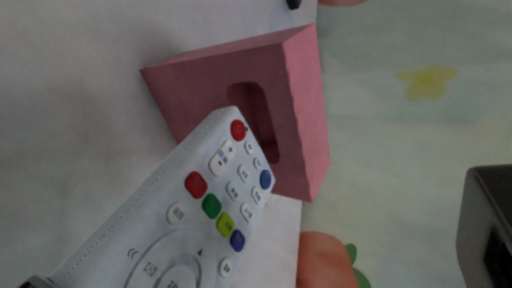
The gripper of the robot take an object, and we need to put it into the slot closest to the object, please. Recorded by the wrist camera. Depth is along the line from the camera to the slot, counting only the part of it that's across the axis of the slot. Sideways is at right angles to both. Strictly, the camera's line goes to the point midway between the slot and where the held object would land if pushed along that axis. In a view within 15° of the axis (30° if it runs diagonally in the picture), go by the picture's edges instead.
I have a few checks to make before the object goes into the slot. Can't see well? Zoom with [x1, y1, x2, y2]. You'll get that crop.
[60, 0, 340, 280]
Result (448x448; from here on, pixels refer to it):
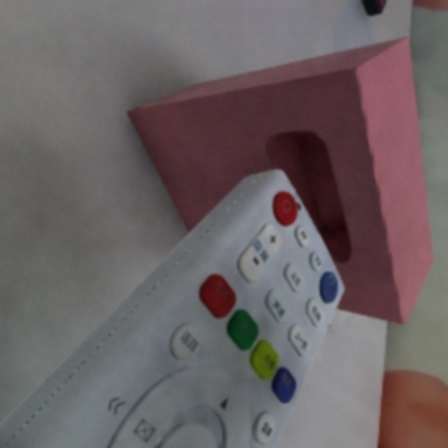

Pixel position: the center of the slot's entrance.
[310, 202]

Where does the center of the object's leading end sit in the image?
[299, 232]

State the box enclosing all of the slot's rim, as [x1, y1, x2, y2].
[266, 130, 351, 262]

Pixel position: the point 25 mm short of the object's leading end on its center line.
[262, 289]

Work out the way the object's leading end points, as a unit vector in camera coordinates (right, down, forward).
[0.39, -0.62, 0.68]

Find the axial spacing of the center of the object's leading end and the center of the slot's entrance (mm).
16.0

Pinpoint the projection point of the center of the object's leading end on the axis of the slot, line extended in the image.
[286, 227]

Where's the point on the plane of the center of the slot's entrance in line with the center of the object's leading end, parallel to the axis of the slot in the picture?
[323, 207]

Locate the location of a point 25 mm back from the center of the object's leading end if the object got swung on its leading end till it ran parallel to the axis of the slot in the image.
[252, 282]

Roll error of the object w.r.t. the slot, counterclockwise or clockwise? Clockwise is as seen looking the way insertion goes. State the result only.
Counterclockwise

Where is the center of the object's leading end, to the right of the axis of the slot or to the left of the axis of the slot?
Right

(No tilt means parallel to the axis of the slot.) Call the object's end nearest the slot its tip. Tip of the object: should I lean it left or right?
Right.

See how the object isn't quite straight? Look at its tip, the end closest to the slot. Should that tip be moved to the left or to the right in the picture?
Right

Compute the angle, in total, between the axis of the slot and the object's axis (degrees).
7.6
